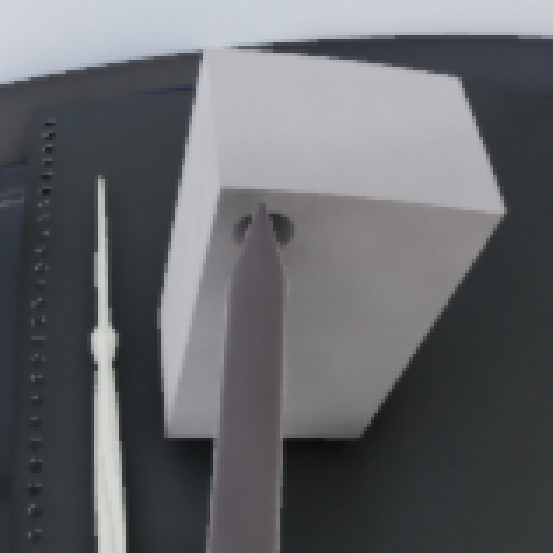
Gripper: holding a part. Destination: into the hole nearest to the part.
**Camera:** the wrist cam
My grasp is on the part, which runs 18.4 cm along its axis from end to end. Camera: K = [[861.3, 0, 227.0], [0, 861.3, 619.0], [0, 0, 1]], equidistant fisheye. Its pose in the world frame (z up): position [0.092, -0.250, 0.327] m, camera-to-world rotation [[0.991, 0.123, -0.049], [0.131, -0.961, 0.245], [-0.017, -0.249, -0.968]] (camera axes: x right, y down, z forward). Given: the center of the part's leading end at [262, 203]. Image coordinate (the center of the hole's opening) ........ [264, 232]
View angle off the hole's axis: 50°
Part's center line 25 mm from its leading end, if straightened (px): [281, 342]
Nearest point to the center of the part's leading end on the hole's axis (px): [265, 240]
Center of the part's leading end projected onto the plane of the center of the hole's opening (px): [261, 195]
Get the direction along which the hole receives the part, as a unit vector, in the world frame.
[-0.21, 0.98, 0.00]
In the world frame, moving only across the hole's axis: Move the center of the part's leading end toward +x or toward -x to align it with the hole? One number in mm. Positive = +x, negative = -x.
0.6
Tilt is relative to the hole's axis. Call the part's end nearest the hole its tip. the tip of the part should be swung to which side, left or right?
left
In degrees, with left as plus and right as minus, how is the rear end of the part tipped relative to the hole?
+8°
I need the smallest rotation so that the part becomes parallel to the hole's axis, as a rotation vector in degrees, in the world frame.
[0, 0, 8]
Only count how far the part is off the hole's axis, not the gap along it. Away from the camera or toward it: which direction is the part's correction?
Away from the camera.
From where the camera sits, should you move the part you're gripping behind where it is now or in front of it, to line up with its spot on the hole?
Behind
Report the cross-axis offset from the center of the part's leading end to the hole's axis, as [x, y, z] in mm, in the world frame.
[0.6, 0.1, -8.7]
